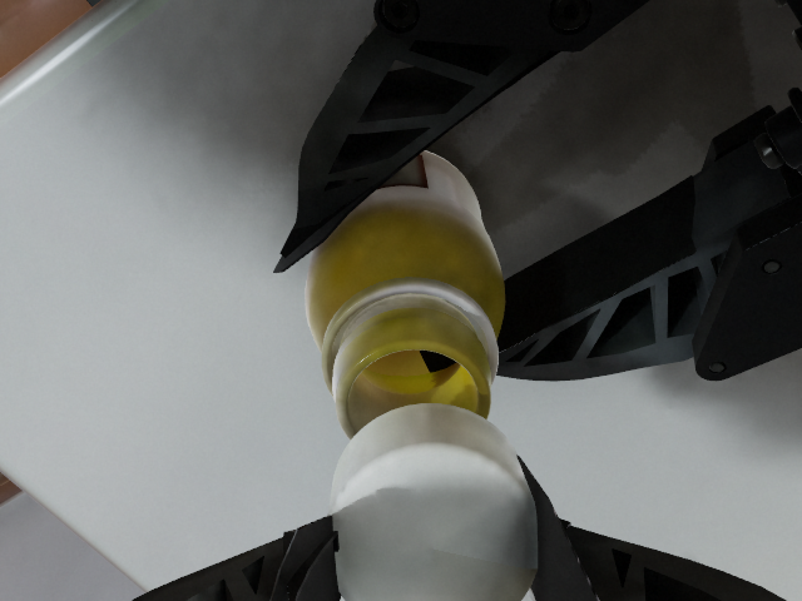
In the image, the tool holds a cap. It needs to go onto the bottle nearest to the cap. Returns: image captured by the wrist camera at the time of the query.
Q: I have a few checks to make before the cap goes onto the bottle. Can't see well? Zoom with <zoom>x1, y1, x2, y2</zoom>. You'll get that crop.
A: <zoom>200, 221, 580, 601</zoom>
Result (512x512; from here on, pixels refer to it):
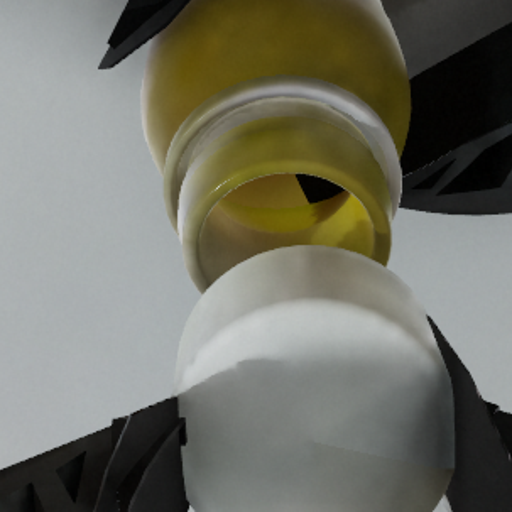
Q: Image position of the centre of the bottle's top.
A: (293, 256)
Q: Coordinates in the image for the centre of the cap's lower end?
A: (308, 367)
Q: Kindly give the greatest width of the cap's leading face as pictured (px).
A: 262 px
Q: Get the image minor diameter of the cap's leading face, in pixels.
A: 240 px
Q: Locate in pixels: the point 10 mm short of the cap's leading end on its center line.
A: (312, 410)
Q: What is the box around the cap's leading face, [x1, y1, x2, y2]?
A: [177, 243, 439, 485]
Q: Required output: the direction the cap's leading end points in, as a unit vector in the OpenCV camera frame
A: [-0.01, -0.21, 0.98]
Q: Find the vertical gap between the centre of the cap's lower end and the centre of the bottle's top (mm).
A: 8.9 mm
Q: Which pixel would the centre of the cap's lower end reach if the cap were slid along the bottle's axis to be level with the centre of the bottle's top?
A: (303, 319)
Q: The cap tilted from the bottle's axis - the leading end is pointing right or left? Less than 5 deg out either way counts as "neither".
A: neither
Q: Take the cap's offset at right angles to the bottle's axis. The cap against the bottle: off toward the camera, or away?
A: away
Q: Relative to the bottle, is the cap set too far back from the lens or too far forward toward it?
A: Too far back from the lens, 9.9 mm.
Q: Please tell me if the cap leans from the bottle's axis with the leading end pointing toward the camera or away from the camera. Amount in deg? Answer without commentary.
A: away, 16 deg
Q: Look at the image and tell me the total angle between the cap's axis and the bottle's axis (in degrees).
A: 16 deg
